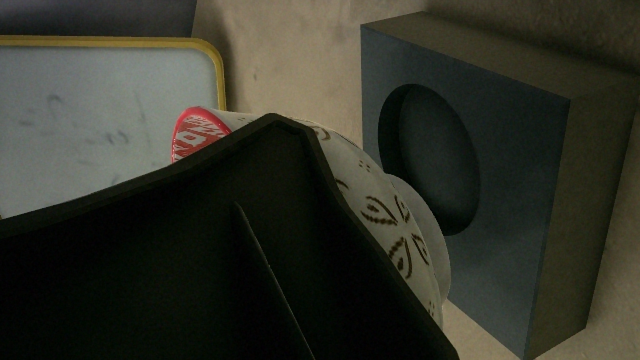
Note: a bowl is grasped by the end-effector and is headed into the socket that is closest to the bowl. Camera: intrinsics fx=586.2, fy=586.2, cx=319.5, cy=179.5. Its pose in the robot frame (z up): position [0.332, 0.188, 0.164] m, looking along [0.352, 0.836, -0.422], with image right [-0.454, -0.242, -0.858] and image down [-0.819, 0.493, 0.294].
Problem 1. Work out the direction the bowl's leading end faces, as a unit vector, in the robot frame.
[-0.01, 0.00, -1.00]

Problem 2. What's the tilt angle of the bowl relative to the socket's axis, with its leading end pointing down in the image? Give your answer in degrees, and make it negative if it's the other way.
0.7

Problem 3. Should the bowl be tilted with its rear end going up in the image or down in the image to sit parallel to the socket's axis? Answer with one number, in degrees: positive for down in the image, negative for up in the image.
0.7

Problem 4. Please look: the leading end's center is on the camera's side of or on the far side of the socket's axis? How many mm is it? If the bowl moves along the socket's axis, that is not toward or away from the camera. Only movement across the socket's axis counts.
Camera's side, 15.7 mm

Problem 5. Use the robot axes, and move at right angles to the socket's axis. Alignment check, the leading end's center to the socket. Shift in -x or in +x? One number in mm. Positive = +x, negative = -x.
27.8

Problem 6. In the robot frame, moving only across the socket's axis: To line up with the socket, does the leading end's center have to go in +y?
Yes

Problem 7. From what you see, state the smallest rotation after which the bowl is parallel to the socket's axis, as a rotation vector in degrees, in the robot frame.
[0, -1, 0]

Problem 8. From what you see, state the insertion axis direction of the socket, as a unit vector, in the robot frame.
[0.00, 0.00, -1.00]
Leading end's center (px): (403, 242)
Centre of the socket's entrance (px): (423, 161)
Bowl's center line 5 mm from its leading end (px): (391, 247)
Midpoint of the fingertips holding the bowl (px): (244, 132)
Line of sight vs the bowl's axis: 59.7°
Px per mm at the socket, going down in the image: 2.6
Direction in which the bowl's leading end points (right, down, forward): [0.86, -0.28, 0.42]
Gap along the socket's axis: 30.8 mm
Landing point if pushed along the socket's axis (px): (472, 213)
